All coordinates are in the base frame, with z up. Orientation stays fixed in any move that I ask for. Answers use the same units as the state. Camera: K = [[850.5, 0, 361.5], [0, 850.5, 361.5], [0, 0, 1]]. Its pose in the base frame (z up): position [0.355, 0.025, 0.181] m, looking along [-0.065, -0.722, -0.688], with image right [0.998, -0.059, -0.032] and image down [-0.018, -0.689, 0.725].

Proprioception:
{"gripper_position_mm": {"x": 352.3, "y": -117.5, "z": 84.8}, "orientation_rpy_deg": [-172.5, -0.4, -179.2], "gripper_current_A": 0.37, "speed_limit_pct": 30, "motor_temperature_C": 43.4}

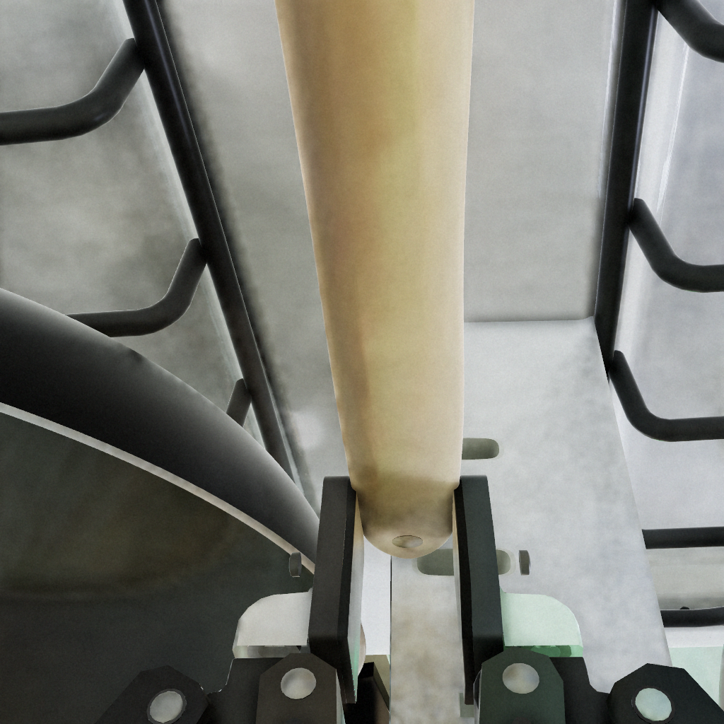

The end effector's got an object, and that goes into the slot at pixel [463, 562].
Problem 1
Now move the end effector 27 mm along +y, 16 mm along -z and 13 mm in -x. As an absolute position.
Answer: {"x": 339.3, "y": -90.5, "z": 68.8}
